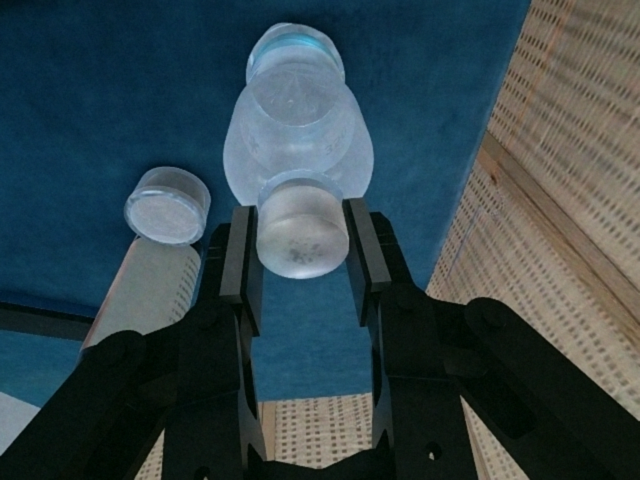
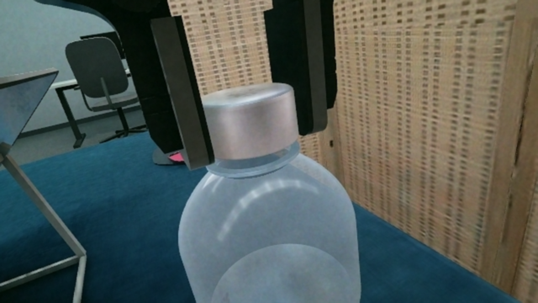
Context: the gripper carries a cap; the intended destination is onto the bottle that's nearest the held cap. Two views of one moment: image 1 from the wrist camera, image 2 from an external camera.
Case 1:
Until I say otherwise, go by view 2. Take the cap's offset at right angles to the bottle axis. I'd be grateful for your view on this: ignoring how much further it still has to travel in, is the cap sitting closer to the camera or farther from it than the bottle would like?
closer

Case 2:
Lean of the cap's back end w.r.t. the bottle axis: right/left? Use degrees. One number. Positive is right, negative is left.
1.2

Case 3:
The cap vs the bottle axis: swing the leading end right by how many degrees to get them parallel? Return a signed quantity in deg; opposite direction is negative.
1.2
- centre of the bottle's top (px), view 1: x=301, y=207
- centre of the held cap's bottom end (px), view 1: x=301, y=220
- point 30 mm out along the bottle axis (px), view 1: x=304, y=273
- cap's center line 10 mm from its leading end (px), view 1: x=302, y=240
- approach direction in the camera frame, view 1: [-0.07, -0.71, 0.70]
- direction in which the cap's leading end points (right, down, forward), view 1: [-0.09, -0.72, 0.69]
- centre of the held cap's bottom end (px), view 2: x=251, y=140
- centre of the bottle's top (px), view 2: x=252, y=151
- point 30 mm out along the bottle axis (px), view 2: x=232, y=56
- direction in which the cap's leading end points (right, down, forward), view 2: [0.15, 0.92, 0.36]
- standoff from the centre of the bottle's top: 4.6 mm
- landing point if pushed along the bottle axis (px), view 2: x=253, y=153
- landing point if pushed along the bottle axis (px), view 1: x=301, y=211
